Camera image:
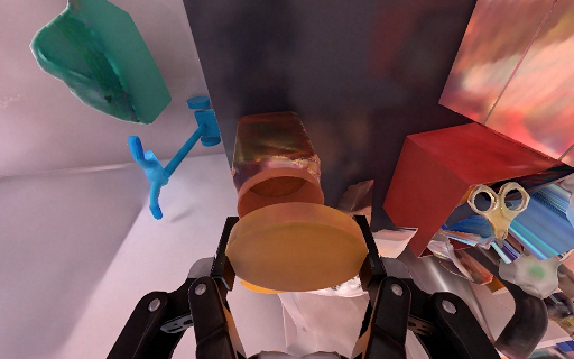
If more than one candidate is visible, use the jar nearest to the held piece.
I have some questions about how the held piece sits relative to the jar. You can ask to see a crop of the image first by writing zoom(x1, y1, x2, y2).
zoom(160, 60, 410, 310)
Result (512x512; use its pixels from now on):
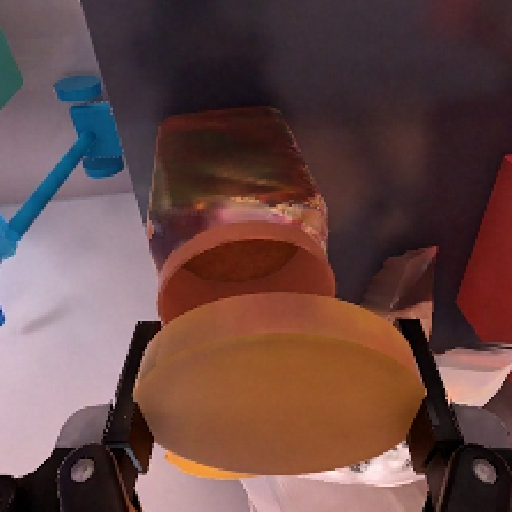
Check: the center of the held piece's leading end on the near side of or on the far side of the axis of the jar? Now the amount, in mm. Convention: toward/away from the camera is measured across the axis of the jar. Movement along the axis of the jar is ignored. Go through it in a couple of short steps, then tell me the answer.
Leading end at (276, 383), jar at (248, 304)
Gap along the axis ≈ 46.5 mm
Pushed straight on, it lands at (255, 273)
Its miss has a component of 29.7 px to the near side
Scale that way ≈ 1.68 px/mm
Offset = 29.7 / 1.68 = 17.7 mm
So: Near side, 17.7 mm
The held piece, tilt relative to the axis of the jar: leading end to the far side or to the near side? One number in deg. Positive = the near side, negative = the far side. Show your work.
Leading end at (276, 383)
10 mm back along its center line: (277, 417)
If it were straight, that would be at (283, 417)
The difference has a component of 0.6 px to the near side
At about 1.62 px/mm, that's 0.6 / 1.62 = 0.4 mm
Its rear end leans asin(0.4 / 10) = 2° that way, so its leading end points to the far side
So: -2
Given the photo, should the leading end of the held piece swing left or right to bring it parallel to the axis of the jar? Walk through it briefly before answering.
Leading end at (276, 383)
10 mm back along its center line: (277, 417)
If it were straight, that would be at (283, 417)
The difference has a component of 5.5 px left
At about 3.62 px/mm, that's 5.5 / 3.62 = 1.5 mm
Its rear end leans asin(1.5 / 10) = 9° that way, so its leading end points right
So: Left
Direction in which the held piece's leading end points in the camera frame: [0.01, -0.64, 0.77]
